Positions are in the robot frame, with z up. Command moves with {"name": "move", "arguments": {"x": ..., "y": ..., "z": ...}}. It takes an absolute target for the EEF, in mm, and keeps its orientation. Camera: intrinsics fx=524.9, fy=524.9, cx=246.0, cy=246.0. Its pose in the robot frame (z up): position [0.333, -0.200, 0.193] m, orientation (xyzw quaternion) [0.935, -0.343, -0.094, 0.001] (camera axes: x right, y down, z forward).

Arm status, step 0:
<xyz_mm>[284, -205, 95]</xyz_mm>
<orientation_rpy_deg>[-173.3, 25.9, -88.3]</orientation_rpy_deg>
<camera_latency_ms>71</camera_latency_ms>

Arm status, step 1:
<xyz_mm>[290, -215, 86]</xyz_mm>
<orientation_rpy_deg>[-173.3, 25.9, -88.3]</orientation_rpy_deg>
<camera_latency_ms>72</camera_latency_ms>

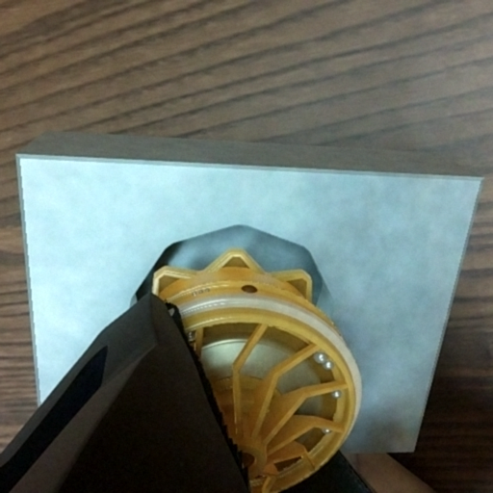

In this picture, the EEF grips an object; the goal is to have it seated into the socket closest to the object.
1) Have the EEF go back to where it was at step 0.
{"name": "move", "arguments": {"x": 284, "y": -205, "z": 95}}
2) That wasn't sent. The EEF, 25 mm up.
{"name": "move", "arguments": {"x": 290, "y": -215, "z": 111}}
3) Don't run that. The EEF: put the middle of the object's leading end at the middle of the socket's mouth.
{"name": "move", "arguments": {"x": 292, "y": -212, "z": 79}}
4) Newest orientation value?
[-173.3, 25.9, -88.3]
